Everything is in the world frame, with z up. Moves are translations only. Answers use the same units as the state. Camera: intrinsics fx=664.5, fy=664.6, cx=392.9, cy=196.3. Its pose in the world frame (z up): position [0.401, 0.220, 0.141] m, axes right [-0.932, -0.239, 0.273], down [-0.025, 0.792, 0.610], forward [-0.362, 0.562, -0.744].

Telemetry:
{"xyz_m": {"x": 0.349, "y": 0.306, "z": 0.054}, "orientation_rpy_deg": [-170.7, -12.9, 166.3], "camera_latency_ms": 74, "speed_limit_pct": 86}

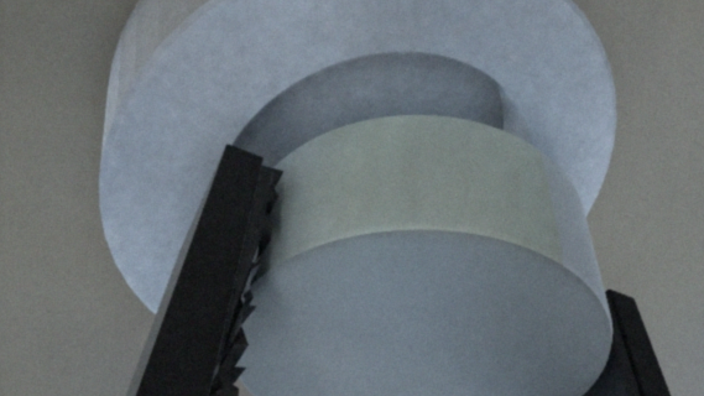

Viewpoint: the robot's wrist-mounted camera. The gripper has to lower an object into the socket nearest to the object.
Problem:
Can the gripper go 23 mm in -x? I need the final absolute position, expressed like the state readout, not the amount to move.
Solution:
{"x": 0.326, "y": 0.306, "z": 0.054}
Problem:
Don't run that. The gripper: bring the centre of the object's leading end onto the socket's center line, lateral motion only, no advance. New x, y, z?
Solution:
{"x": 0.353, "y": 0.304, "z": 0.054}
